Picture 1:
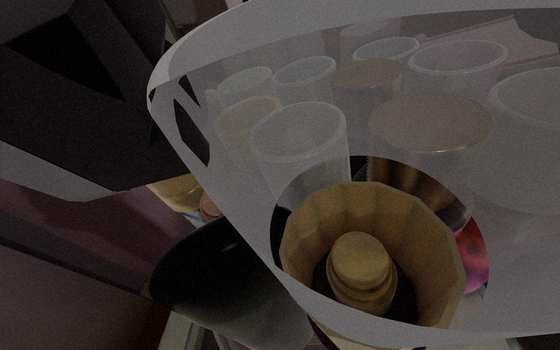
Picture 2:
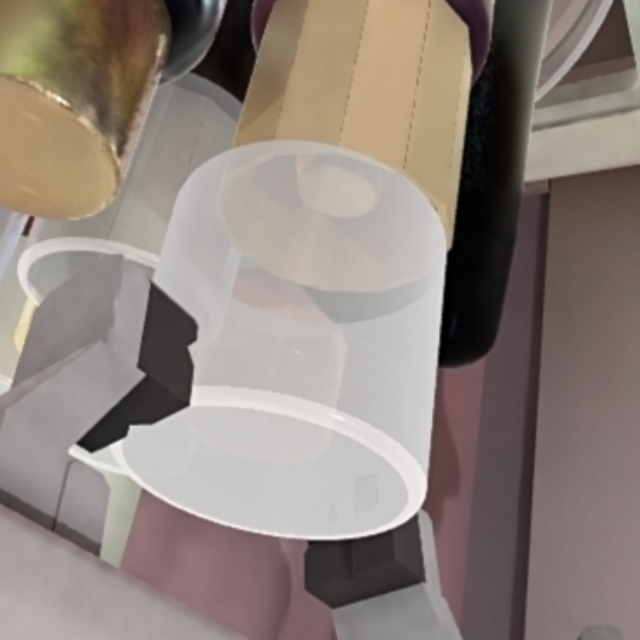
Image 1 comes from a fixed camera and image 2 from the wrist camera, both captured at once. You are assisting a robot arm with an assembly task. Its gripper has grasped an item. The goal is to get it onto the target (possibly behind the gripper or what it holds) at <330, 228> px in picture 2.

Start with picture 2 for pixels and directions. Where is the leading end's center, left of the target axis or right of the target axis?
left
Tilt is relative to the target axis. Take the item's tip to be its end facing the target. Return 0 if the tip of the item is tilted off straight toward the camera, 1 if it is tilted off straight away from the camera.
1
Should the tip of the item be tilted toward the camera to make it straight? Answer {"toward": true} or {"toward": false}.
{"toward": true}
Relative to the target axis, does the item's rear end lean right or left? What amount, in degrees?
1 degree right
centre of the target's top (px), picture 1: (358,242)
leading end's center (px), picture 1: (362,223)
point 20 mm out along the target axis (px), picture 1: (357,195)
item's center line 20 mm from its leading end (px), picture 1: (371,172)
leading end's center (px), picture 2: (307,242)
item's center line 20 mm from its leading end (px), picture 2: (288,334)
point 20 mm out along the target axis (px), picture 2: (311,323)
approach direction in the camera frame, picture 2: [0.20, -0.86, 0.46]
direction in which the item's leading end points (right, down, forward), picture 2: [0.18, -0.82, 0.54]
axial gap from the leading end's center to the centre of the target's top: 3.8 mm
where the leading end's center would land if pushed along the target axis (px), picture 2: (311,225)
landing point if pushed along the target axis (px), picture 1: (362,230)
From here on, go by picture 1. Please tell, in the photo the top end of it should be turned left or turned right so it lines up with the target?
left
